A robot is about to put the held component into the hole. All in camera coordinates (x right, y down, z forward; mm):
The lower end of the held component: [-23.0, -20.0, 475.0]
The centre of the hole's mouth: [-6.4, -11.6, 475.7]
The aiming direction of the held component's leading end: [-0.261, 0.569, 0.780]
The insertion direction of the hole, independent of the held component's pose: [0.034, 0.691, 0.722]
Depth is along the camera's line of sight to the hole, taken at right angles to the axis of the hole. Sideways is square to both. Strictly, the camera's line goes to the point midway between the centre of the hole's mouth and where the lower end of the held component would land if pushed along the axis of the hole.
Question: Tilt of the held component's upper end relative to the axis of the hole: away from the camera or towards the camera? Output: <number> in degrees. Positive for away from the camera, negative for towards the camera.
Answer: -9
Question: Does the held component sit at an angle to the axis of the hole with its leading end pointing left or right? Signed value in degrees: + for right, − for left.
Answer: -16
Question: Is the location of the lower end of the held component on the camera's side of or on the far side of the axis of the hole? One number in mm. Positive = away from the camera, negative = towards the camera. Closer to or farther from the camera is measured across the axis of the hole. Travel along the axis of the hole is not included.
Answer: +6.8
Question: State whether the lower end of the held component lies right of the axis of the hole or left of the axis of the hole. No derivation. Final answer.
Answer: left
